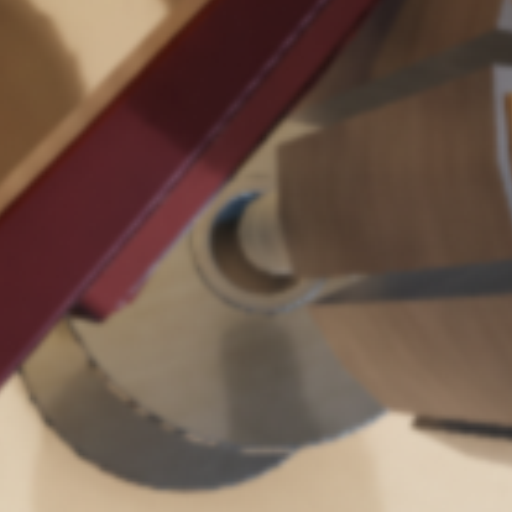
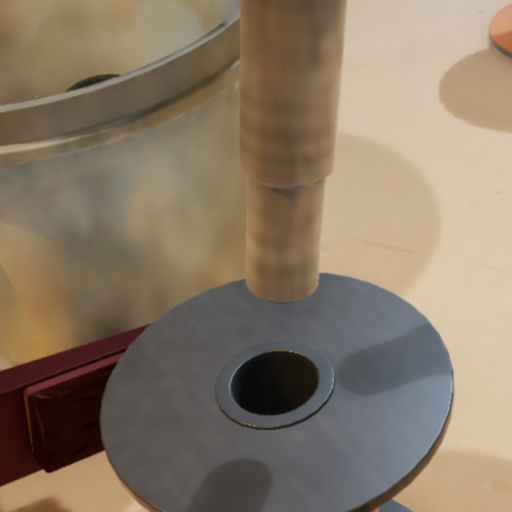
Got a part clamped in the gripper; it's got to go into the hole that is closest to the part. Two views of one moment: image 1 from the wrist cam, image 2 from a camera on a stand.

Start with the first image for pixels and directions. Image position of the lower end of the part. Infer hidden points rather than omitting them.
(277, 233)
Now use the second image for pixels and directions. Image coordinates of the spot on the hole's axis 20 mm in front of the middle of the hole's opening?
(253, 283)
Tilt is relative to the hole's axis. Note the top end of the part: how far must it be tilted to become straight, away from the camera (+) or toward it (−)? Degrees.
-3°
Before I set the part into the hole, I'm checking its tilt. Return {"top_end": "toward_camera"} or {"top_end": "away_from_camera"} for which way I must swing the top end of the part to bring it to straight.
{"top_end": "toward_camera"}
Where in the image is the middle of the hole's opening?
(274, 381)
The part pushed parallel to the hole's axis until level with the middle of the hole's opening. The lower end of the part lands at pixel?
(300, 389)
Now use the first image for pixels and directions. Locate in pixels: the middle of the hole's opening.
(263, 243)
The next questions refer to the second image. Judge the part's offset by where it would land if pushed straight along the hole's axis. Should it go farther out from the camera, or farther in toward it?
Farther out from the camera, 2.8 mm.
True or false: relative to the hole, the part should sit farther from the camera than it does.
True
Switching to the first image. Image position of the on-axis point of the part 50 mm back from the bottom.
(427, 205)
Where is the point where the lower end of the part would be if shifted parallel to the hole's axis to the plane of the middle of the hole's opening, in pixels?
(242, 269)
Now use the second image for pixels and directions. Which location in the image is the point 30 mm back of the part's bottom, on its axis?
(290, 78)
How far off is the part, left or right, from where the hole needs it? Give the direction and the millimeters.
3.7 mm right
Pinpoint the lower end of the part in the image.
(281, 286)
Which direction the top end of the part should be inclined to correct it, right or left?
It should be inclined to the left.
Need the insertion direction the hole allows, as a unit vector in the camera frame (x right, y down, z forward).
[0.11, 0.71, 0.70]
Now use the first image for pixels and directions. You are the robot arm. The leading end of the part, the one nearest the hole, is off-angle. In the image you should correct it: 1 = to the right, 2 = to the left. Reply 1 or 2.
1
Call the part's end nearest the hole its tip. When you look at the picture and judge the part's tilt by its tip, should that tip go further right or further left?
The tip should go further right.
